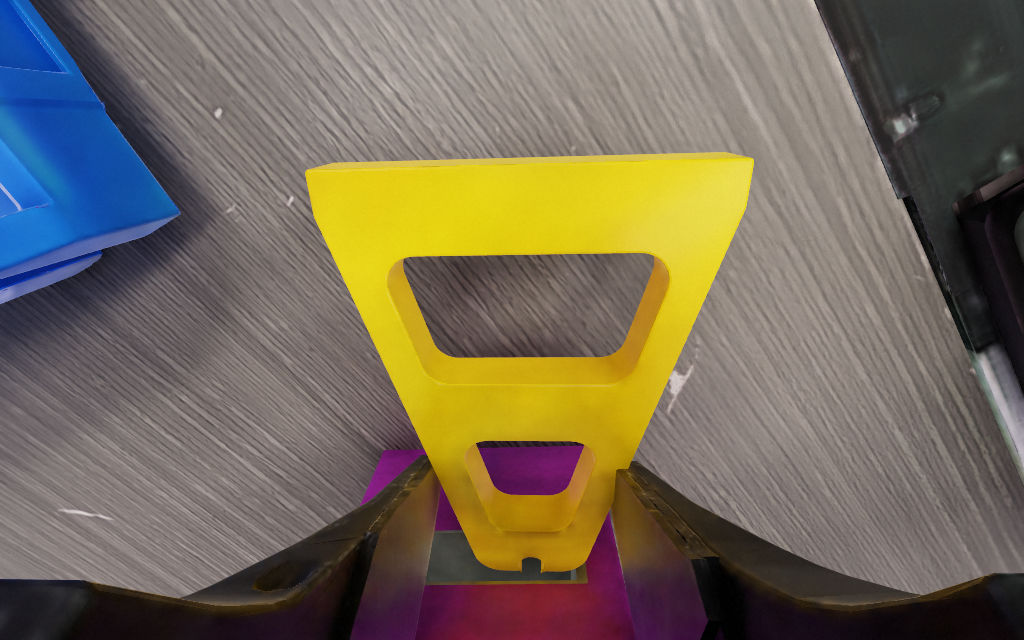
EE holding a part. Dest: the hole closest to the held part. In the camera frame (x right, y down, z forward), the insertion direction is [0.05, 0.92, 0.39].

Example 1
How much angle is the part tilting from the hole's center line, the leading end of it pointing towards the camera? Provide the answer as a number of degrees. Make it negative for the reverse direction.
-1
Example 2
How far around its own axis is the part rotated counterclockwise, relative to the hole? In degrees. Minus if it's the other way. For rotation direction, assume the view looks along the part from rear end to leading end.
-1
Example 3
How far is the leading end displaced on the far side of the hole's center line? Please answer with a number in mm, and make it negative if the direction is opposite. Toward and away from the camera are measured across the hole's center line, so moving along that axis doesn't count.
-1.6
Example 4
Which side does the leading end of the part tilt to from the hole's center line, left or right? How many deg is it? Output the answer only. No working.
1 degree left
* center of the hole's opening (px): [493, 555]
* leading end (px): [531, 552]
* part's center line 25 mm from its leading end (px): [530, 496]
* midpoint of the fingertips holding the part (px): [529, 453]
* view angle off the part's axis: 39 degrees
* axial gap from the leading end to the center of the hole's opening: 1.8 mm
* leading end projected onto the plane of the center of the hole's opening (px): [531, 556]
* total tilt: 2 degrees
